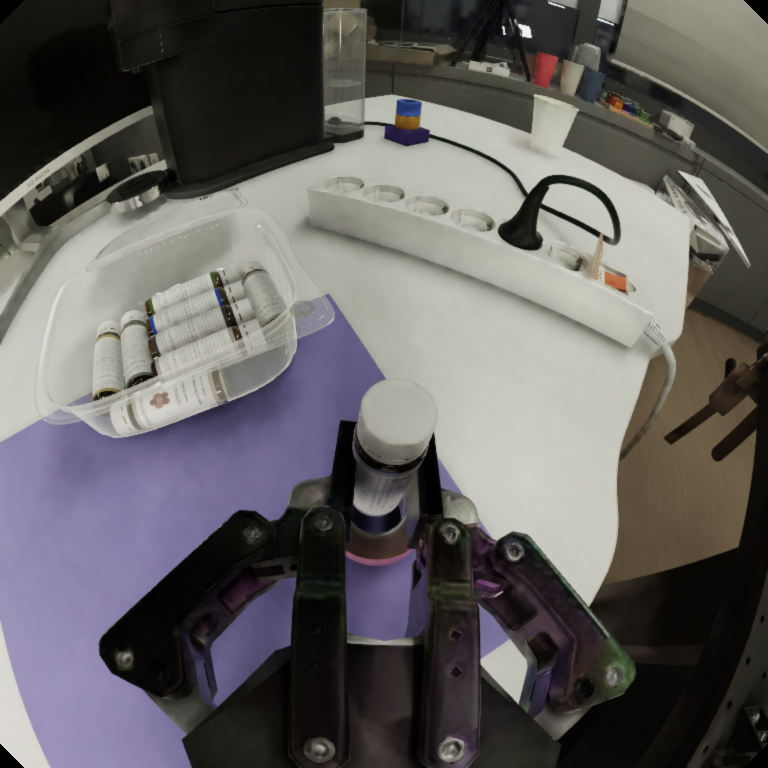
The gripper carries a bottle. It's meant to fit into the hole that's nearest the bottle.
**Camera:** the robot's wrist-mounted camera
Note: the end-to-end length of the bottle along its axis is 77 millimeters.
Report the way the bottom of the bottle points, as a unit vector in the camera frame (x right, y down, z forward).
[-0.11, 0.56, 0.82]
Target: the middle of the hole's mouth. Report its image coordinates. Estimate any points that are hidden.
(377, 504)
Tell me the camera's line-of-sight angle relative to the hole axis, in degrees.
15 degrees
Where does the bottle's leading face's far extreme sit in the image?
(377, 469)
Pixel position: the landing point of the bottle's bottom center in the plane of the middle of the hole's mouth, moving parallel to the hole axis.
(374, 494)
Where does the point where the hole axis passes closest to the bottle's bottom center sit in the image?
(377, 503)
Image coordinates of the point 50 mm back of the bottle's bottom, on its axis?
(387, 449)
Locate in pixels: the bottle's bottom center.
(374, 493)
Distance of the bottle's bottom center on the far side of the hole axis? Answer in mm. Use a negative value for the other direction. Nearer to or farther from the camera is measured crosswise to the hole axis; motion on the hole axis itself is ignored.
4.8
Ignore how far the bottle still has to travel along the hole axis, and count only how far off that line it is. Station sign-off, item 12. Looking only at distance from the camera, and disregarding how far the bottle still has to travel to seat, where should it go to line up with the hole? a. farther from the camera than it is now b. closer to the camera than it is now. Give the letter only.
b
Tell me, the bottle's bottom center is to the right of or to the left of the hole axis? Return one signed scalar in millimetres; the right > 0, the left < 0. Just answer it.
-1.6
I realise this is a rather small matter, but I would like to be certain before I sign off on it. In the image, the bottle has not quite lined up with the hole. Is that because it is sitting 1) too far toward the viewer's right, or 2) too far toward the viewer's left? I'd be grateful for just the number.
2
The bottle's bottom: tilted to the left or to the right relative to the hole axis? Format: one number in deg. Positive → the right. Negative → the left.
-4
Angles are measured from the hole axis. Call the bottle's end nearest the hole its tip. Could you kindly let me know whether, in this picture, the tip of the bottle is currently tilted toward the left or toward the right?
The tip is tilted toward the left.
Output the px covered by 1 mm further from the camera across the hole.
2.1
